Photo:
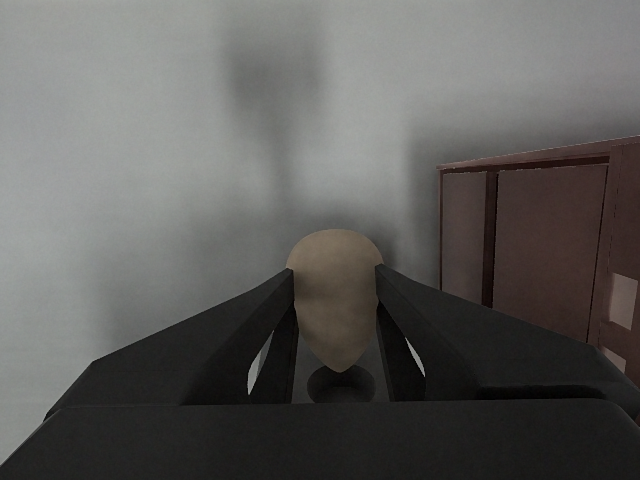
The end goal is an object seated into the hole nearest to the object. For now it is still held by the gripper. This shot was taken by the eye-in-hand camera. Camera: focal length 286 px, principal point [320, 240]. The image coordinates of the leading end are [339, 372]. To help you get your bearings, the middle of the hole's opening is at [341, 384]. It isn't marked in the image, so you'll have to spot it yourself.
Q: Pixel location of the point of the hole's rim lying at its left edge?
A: [306, 384]
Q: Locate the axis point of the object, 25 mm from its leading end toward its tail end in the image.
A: [336, 309]
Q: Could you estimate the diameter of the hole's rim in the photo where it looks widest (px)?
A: 69
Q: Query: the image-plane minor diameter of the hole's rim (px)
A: 48
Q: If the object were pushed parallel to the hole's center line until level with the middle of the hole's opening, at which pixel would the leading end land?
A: [339, 374]
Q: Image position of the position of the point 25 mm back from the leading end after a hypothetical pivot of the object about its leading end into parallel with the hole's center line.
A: [337, 314]
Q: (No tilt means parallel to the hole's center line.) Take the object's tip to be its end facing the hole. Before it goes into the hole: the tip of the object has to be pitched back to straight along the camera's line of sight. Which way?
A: Away from the lens
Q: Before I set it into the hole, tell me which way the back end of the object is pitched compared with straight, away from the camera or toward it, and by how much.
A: Away from the camera by 11°
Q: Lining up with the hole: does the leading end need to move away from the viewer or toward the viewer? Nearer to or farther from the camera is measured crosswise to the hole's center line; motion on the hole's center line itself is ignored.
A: toward
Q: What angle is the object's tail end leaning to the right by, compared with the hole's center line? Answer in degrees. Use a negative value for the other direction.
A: 0
